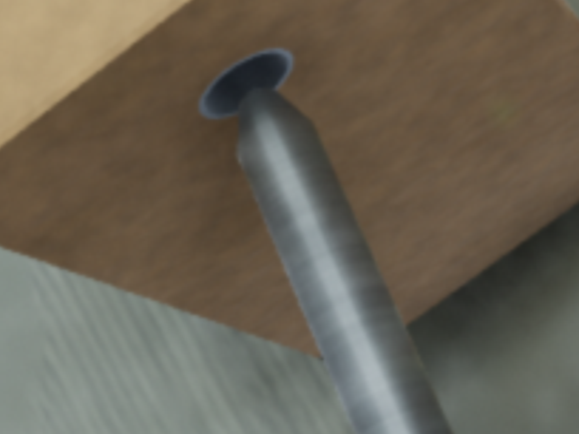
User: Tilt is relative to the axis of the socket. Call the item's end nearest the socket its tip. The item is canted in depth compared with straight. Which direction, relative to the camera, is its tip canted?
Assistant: Away from the camera
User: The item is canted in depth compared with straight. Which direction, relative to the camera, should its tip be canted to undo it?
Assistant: Toward the camera
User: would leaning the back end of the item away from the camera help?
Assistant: yes
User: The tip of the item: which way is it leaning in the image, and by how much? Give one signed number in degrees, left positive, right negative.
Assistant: -8.0°
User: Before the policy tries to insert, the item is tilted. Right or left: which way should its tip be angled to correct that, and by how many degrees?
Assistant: Left, 8.0 degrees
